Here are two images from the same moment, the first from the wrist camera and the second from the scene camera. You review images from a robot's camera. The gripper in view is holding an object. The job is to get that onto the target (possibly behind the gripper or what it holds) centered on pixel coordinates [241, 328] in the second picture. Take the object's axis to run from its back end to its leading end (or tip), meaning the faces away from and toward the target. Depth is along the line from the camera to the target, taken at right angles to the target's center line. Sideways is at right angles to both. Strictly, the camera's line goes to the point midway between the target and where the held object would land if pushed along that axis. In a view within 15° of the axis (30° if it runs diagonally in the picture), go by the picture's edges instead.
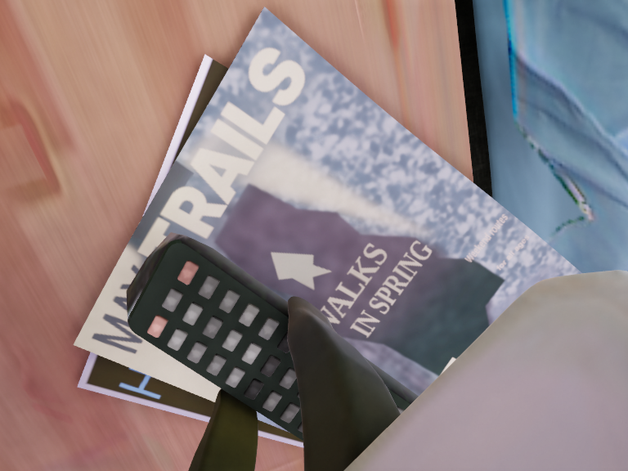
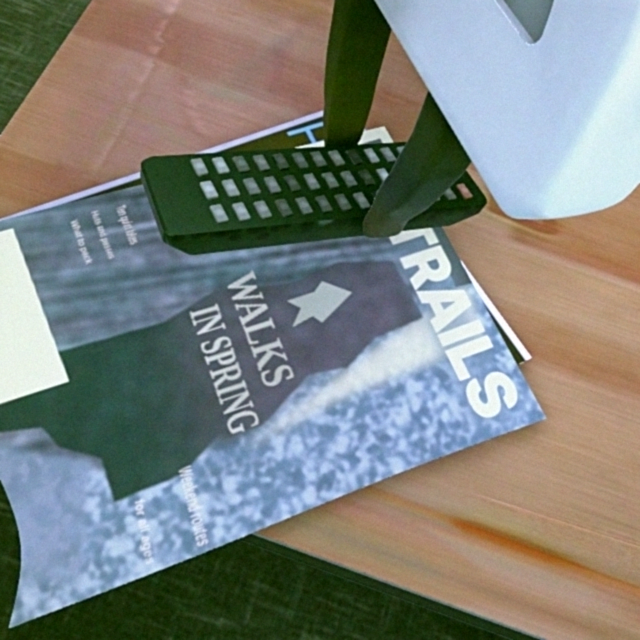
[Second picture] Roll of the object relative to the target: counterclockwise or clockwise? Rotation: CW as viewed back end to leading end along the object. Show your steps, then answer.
Across its leading end, its midline runs from (167, 223) to (447, 194)
Matched to the target, that would run from (169, 227) to (445, 191)
So it's rolled about 2° clockwise
So: Clockwise
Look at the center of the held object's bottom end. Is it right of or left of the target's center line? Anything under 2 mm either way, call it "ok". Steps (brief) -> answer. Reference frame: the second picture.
Leading end at (321, 207), target at (241, 328)
Gap along the axis ≈ 71.9 mm
Pushed straight on, it lands at (307, 273)
Its miss has a component of 58.7 px right
Scale that way ≈ 1.77 px/mm
Offset = 58.7 / 1.77 = 33.2 mm
So: Right
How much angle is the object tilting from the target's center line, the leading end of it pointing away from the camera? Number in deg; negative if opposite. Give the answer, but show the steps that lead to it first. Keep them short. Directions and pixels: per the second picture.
Leading end at (321, 207)
10 mm back along its center line: (327, 193)
If it were straight, that would be at (323, 196)
The difference has a component of 3.5 px farther from the camera
At about 1.83 px/mm, that's 3.5 / 1.83 = 1.9 mm
Its back end leans asin(1.9 / 10) = 11° that way, so its leading end points closer to the camera
So: -11
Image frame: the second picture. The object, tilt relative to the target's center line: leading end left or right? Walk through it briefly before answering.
Leading end at (321, 207)
10 mm back along its center line: (327, 193)
If it were straight, that would be at (323, 196)
The difference has a component of 3.3 px right
At about 2.15 px/mm, that's 3.3 / 2.15 = 1.5 mm
Its back end leans asin(1.5 / 10) = 9° that way, so its leading end points left
So: Left
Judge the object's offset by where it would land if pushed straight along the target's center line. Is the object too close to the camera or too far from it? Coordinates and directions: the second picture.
Too far
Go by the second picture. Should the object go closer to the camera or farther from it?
Closer
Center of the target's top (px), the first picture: (357, 300)
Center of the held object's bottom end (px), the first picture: (306, 363)
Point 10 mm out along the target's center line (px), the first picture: (362, 308)
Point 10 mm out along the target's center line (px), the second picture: (241, 321)
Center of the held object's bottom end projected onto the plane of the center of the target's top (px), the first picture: (280, 293)
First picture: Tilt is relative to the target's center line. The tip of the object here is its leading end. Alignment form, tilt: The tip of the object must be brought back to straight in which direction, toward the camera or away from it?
The tip must be brought back 8° toward the camera.
